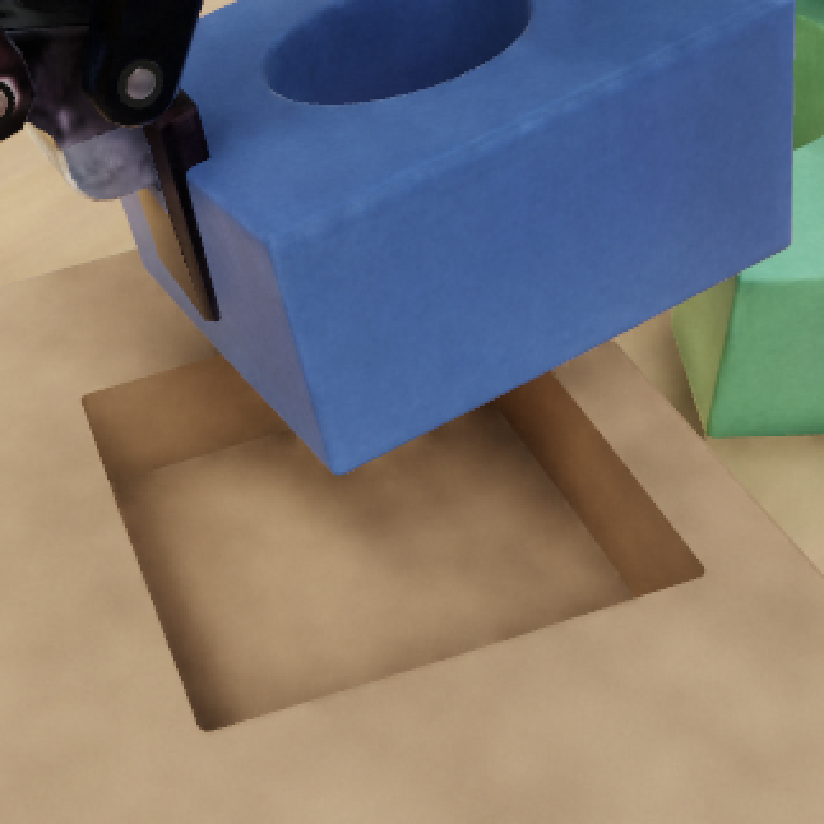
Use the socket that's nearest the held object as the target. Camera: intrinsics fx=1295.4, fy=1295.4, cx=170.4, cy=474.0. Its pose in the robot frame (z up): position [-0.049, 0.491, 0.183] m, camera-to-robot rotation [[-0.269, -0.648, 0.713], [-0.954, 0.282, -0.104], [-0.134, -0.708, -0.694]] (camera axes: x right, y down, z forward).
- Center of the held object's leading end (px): (431,259)
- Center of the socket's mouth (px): (360,474)
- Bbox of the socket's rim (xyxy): [77, 280, 714, 737]
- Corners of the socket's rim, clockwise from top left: (77,395), (477,280), (714,573), (200,737)
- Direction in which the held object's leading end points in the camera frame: [0.29, 0.74, 0.61]
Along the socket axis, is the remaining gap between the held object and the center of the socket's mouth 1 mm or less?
No
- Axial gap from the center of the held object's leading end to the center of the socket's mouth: 22.5 mm
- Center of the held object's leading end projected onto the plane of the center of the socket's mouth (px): (430,366)
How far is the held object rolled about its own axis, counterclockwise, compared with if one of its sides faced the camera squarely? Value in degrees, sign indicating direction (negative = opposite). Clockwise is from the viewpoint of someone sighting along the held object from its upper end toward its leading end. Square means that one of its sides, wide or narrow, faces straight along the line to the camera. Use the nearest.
25
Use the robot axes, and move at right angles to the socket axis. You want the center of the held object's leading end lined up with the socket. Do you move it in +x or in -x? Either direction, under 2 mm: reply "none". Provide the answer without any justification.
-x
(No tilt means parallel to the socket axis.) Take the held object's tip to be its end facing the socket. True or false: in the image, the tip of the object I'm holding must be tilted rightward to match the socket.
False
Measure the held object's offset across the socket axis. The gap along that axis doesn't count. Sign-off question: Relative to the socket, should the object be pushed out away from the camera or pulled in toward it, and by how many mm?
In toward the camera, 26.4 mm
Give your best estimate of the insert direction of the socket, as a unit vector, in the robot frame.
[0.00, 0.00, -1.00]
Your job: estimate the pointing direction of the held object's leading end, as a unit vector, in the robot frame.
[-0.12, -0.13, -0.98]
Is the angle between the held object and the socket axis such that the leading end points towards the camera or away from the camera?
Towards
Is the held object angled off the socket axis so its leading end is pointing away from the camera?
No
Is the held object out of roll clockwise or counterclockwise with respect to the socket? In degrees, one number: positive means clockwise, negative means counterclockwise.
-8
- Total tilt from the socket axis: 10 degrees
